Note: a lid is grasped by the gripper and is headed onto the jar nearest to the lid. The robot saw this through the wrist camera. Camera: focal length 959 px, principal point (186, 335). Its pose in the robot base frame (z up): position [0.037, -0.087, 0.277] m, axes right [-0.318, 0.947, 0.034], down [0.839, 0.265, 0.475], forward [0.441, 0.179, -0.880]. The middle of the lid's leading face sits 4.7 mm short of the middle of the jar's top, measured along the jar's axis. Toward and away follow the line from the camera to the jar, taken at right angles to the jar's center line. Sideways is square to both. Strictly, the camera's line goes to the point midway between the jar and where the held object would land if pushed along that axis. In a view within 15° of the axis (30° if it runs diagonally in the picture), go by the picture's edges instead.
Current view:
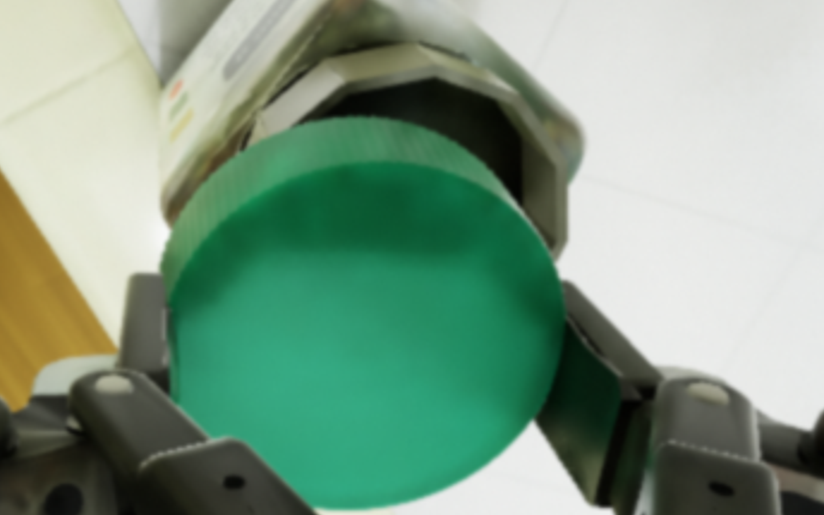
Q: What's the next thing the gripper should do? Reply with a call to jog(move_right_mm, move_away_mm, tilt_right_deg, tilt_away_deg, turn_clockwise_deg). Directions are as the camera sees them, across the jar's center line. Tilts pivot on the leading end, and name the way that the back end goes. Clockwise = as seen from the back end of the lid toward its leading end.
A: jog(14.9, -3.2, 1, -1, 0)

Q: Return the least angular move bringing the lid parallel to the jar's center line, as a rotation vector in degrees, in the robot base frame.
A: [0, -1, 0]

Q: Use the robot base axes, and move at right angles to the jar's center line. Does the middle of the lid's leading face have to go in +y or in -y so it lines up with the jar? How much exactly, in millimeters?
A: +y, 8 mm

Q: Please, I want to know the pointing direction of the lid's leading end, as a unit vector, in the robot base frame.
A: [-0.03, 0.00, -1.00]

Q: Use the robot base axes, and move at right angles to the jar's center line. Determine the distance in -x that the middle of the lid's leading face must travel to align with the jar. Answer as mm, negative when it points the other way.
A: +13

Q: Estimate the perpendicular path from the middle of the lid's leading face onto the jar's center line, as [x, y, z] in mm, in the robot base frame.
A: [-13.1, 7.8, 0.0]

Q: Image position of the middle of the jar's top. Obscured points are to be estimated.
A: (404, 235)

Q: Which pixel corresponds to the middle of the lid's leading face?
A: (340, 297)

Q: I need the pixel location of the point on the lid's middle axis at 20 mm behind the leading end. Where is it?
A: (361, 354)

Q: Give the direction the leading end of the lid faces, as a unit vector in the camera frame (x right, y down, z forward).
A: [-0.03, -0.50, 0.87]

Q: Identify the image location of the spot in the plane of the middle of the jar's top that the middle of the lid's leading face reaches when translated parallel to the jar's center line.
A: (336, 285)

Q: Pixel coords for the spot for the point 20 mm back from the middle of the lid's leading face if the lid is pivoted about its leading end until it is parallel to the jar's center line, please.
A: (362, 351)
